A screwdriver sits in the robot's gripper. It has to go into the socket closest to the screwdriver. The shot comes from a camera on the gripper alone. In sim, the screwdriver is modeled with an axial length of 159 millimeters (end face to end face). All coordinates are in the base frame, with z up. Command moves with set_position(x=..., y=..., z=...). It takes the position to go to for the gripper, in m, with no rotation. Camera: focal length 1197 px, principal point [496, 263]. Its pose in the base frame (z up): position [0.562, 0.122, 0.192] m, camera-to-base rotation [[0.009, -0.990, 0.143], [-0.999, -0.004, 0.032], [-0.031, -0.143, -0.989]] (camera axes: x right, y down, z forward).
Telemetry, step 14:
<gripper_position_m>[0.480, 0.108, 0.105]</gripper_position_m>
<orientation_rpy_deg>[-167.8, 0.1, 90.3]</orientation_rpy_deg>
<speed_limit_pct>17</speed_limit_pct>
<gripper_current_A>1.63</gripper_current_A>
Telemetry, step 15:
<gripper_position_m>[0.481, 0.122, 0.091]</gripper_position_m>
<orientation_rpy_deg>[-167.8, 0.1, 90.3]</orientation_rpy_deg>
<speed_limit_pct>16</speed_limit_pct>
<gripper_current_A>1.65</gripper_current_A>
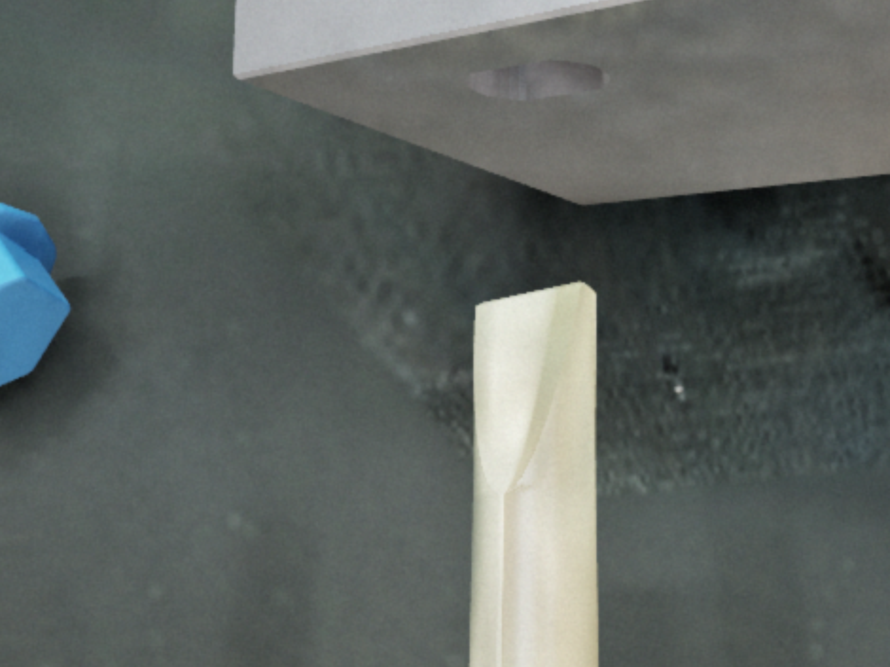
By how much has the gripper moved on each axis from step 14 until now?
[0.001, 0.014, -0.014]
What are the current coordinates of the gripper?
[0.481, 0.122, 0.091]
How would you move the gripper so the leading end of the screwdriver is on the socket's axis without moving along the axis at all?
set_position(x=0.481, y=0.122, z=0.086)
